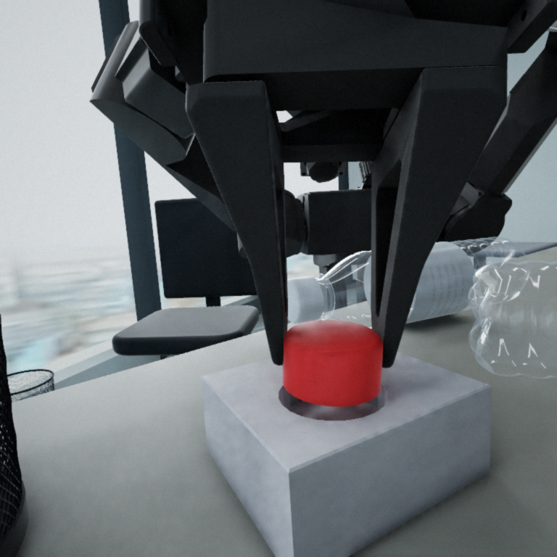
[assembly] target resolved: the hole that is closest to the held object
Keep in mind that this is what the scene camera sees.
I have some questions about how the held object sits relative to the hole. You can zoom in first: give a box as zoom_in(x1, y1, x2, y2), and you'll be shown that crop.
zoom_in(190, 250, 430, 490)
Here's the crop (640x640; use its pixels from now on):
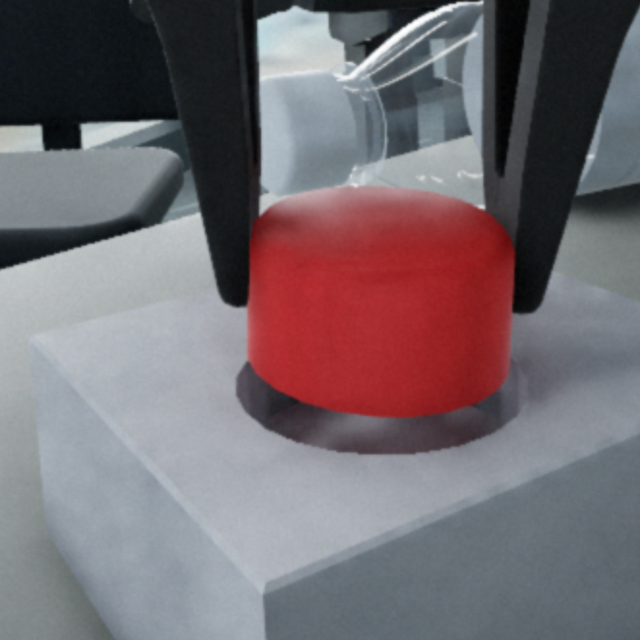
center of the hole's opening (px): x=378, y=378
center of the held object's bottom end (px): x=375, y=350
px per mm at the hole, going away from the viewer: 3.9
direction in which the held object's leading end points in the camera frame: [0.00, 0.98, 0.18]
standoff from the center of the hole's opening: 3 mm
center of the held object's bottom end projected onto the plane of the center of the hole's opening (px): x=377, y=376
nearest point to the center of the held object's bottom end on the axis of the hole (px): x=377, y=352
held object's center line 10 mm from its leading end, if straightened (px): x=372, y=268
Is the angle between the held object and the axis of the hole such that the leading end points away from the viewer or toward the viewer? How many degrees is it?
1.5° away
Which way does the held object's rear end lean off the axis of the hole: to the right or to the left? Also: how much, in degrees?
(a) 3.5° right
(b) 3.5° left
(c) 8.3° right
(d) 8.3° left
a
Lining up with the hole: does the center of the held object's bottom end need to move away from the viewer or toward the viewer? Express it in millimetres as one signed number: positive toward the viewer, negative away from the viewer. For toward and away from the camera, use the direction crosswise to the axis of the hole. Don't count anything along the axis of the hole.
1
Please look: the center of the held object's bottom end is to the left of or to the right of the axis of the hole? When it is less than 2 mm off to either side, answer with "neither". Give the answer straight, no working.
neither
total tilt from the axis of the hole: 3.8°
